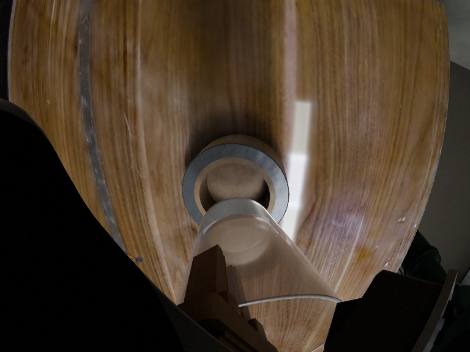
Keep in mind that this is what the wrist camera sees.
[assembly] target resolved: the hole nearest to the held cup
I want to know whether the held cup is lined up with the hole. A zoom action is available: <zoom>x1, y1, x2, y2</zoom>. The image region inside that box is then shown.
<zoom>150, 112, 390, 352</zoom>
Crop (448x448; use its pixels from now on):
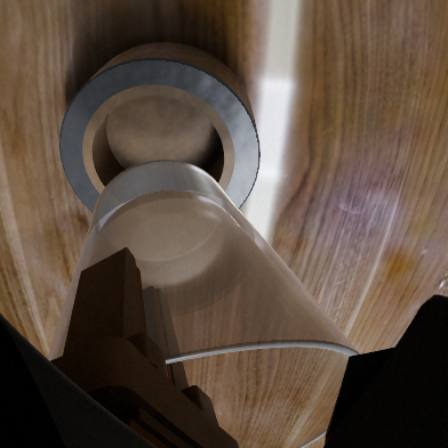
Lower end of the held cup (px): (160,215)
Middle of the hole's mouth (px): (156,159)
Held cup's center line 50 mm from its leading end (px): (176,296)
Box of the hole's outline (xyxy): [92, 95, 224, 214]
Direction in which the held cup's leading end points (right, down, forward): [-0.11, -0.40, 0.91]
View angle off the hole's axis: 28 degrees
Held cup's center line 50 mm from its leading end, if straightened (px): (142,293)
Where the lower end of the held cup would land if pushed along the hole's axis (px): (169,172)
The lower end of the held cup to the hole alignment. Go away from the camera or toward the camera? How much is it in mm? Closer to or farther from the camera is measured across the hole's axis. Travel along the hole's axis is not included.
Toward, 6.1 mm
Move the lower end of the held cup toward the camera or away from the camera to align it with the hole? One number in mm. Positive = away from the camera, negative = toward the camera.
-6.1
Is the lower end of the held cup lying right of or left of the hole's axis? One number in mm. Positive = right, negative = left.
8.5
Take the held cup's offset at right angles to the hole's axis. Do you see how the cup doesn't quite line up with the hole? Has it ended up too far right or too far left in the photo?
It's ended up too far right.
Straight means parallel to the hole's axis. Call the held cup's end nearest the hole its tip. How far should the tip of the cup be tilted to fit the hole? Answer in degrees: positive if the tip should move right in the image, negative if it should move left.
+14°
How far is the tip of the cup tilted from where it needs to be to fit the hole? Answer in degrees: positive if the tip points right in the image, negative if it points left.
-14°
